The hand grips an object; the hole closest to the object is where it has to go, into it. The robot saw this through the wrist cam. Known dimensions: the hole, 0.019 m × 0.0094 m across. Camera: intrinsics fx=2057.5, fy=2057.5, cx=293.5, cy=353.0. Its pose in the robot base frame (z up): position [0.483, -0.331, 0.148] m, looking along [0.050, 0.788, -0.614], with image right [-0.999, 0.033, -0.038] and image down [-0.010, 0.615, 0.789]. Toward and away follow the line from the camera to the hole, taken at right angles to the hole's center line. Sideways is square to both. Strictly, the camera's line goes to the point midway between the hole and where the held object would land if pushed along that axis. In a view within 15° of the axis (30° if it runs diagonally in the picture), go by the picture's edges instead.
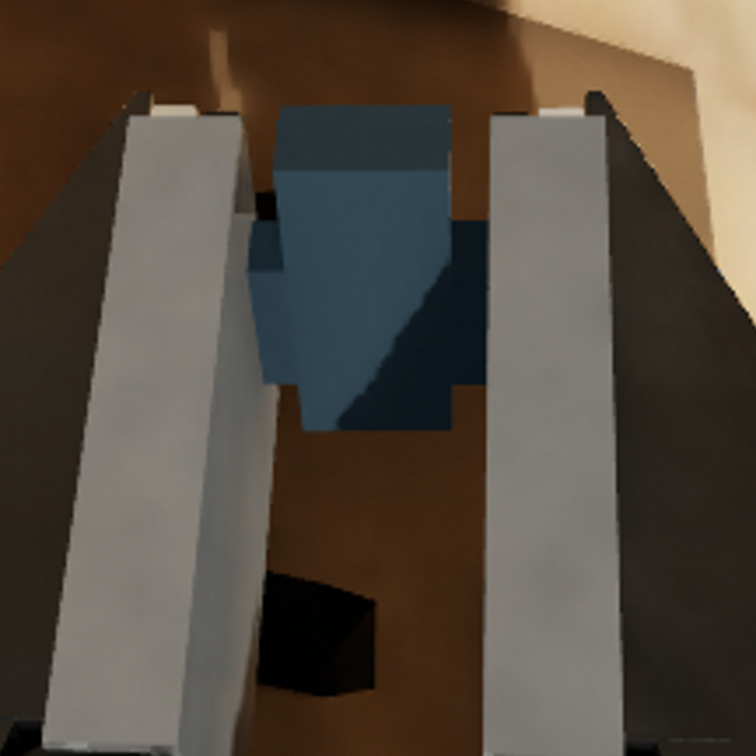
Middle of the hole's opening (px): x=252, y=623
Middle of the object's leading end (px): x=378, y=396
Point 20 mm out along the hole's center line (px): x=355, y=478
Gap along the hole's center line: 28 mm
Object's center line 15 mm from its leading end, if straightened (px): x=479, y=248

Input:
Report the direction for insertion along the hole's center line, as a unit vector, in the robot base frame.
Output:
[0.38, 0.93, 0.00]

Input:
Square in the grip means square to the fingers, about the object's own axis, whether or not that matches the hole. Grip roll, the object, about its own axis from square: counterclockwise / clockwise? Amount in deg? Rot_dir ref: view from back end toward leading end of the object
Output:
Counterclockwise, 1 deg

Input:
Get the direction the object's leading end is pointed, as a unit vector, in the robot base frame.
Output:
[-0.03, 1.00, -0.03]

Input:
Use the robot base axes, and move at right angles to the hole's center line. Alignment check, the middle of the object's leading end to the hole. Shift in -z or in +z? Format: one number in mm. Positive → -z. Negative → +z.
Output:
0

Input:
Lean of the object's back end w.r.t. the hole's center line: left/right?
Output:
Left

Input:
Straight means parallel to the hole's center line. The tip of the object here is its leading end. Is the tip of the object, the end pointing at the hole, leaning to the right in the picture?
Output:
Yes

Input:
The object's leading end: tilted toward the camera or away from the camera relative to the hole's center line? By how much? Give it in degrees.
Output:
Away, 13 deg

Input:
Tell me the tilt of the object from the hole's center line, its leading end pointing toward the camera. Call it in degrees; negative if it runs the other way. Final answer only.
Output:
-13

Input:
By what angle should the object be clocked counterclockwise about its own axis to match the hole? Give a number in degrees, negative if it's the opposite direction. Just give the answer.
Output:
1

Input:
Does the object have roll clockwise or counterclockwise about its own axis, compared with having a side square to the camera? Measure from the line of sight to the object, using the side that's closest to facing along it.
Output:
Clockwise
